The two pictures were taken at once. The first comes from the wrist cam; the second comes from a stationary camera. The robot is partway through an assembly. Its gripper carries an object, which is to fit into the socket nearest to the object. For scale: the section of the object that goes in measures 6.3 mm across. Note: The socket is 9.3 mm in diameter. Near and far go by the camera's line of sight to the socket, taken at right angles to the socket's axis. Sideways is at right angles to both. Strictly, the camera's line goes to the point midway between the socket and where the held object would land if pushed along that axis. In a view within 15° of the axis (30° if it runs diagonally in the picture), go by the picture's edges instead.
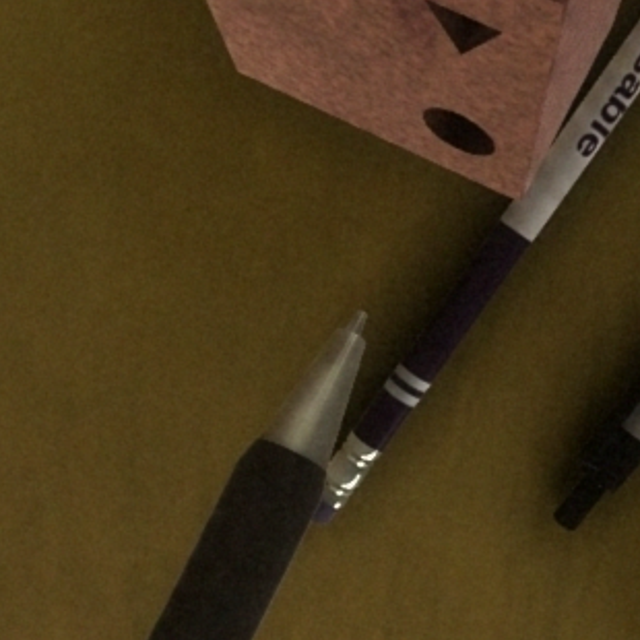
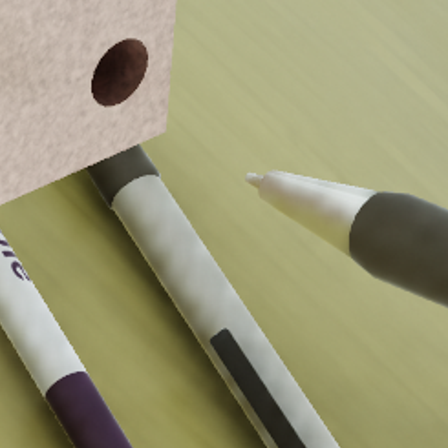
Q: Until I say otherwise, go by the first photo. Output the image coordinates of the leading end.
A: (362, 312)

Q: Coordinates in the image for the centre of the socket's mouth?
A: (458, 132)

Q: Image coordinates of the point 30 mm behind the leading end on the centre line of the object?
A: (245, 552)

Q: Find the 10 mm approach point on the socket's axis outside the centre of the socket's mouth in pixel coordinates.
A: (419, 206)

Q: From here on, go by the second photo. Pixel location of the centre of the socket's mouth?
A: (119, 72)

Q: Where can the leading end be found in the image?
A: (248, 177)

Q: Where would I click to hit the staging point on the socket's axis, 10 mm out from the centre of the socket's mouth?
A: (175, 107)

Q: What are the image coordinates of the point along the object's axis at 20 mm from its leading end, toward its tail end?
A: (384, 232)

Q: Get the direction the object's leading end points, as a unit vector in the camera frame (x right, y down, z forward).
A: [-0.65, -0.29, 0.70]

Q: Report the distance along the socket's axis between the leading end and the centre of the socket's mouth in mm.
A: 23 mm

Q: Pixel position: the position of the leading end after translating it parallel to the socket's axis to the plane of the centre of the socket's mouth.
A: (115, 92)

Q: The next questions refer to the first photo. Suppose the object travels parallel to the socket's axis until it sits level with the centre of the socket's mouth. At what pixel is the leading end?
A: (454, 140)

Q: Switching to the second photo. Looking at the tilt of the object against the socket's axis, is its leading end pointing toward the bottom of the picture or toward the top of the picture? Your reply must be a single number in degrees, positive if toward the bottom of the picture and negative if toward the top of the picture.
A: 9

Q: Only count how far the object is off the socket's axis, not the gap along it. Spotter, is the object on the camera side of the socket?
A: No

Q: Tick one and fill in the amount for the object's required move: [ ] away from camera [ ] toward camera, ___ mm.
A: Toward camera, 1 mm
